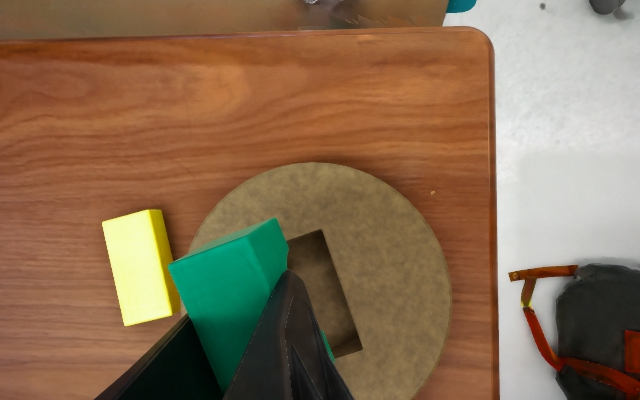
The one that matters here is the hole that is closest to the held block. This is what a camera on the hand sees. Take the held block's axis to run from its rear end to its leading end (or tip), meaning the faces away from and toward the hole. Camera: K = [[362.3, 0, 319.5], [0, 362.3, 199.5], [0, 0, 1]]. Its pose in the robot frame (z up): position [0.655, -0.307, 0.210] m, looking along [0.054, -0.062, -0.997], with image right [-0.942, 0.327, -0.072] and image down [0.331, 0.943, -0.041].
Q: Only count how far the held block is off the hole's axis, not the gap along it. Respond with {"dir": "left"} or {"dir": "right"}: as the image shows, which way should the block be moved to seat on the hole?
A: {"dir": "right"}

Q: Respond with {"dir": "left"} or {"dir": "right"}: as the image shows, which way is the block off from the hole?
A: {"dir": "left"}

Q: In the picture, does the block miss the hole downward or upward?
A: It misses upward in the picture.

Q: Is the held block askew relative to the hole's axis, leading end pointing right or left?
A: Right

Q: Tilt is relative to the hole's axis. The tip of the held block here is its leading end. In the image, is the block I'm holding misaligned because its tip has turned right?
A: Yes

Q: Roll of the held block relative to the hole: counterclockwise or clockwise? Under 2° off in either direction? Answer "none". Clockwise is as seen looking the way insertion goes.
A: none

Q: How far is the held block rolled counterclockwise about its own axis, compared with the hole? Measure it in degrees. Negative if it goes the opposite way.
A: 1

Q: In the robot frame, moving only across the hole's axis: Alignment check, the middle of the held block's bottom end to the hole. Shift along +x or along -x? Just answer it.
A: -x

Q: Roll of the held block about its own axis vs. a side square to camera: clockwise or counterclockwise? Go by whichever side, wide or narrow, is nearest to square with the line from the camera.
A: Clockwise

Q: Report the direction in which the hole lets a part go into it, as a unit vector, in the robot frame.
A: [0.00, 0.00, -1.00]

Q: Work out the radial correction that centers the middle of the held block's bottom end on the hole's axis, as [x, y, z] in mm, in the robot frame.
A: [-8.1, 11.7, 0.0]

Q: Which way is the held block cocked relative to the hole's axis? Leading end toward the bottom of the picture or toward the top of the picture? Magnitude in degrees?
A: 11° up

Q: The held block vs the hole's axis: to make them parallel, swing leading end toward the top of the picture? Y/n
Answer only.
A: No

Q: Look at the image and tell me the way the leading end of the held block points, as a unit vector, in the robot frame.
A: [-0.16, -0.14, -0.98]

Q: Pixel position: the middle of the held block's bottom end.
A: (272, 300)

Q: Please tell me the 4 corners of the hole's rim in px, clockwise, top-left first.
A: (262, 248), (321, 228), (363, 349), (303, 369)

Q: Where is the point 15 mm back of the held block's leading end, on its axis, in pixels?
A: (259, 318)

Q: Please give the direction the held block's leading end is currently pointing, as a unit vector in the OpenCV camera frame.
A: [0.18, -0.15, 0.97]

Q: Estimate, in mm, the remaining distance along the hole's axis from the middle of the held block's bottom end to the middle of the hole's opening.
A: Can't tell exactly when looking along the axis: probably 37 to 57 mm. A look from the side would settle it.

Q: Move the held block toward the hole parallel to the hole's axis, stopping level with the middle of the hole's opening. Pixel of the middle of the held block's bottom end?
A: (289, 281)
